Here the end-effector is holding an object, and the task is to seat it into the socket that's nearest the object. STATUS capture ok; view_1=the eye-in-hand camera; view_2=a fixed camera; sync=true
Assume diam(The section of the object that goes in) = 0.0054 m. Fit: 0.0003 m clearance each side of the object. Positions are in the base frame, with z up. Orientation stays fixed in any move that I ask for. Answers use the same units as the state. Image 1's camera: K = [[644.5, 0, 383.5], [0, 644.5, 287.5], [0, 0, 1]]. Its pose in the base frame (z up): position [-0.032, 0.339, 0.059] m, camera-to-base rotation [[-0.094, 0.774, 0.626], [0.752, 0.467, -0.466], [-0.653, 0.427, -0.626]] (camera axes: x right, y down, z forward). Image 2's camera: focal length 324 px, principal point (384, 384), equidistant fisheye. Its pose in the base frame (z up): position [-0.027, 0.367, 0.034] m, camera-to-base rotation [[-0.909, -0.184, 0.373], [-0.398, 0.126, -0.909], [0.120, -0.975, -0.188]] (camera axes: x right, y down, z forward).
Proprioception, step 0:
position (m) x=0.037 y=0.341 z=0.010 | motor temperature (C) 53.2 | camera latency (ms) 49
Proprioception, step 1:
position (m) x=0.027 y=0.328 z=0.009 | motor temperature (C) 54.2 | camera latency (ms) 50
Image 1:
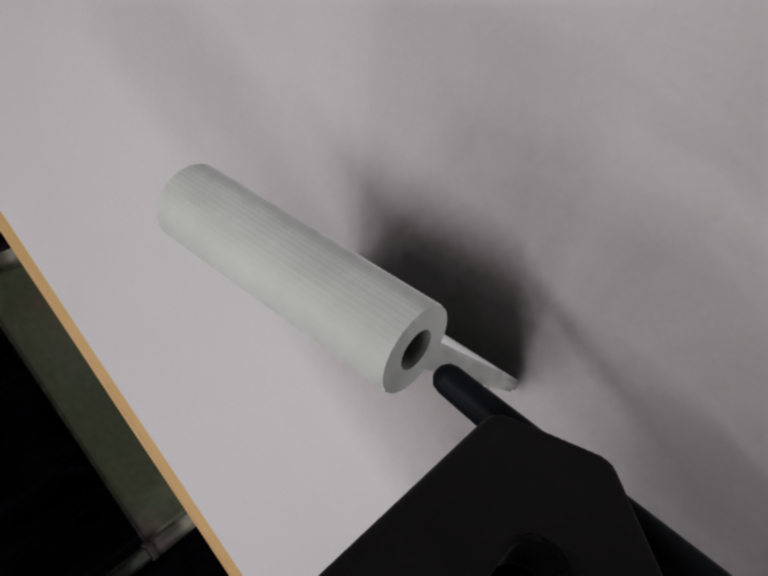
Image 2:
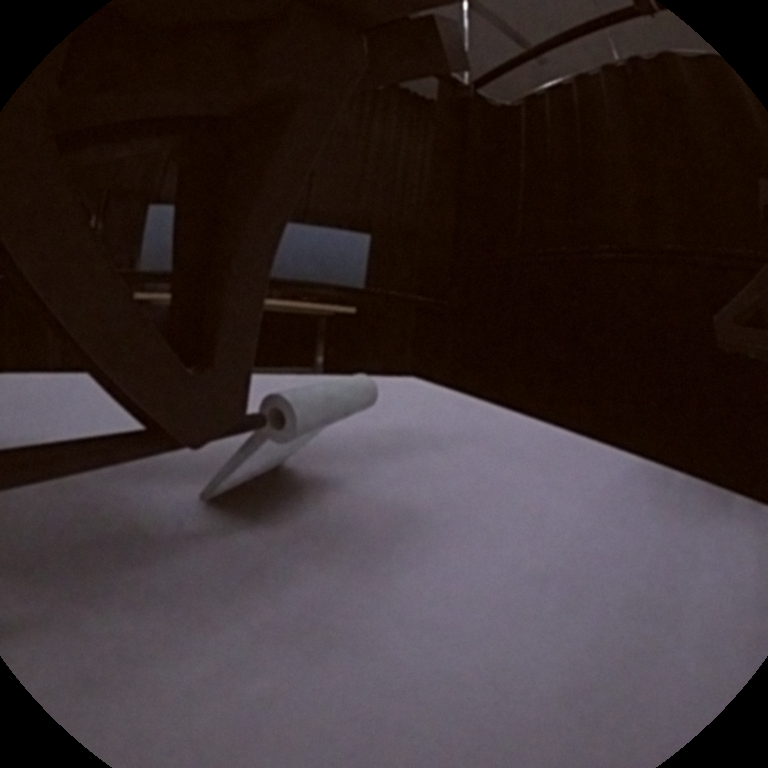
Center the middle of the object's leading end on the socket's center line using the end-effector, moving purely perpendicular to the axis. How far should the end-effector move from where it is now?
x=0.000 y=0.000 z=-0.001
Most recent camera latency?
50 ms
